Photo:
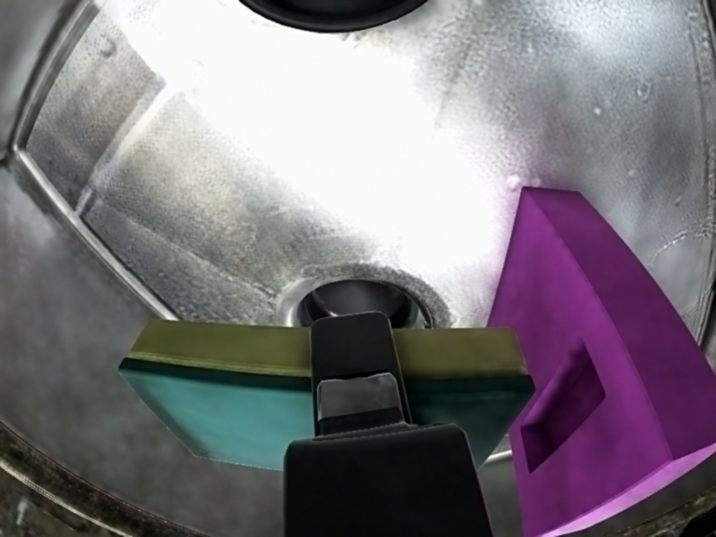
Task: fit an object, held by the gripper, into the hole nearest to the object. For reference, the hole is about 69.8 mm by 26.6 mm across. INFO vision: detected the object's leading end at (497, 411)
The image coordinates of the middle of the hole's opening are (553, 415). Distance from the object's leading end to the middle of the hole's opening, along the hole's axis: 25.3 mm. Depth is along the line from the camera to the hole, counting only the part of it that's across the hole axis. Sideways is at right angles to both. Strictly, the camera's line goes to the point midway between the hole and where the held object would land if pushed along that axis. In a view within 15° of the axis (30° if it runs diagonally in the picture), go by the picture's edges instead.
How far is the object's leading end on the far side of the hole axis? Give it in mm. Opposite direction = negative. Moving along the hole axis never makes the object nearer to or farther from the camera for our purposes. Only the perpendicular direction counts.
-3
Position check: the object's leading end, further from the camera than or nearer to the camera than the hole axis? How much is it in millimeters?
Nearer, 3 mm
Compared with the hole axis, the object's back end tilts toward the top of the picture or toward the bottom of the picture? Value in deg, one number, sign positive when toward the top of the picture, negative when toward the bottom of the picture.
-0.5
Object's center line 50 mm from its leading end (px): (359, 415)
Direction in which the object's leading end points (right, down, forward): [1.00, 0.00, -0.07]
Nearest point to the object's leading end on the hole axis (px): (494, 421)
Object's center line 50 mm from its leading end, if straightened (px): (359, 413)
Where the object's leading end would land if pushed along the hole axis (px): (557, 405)
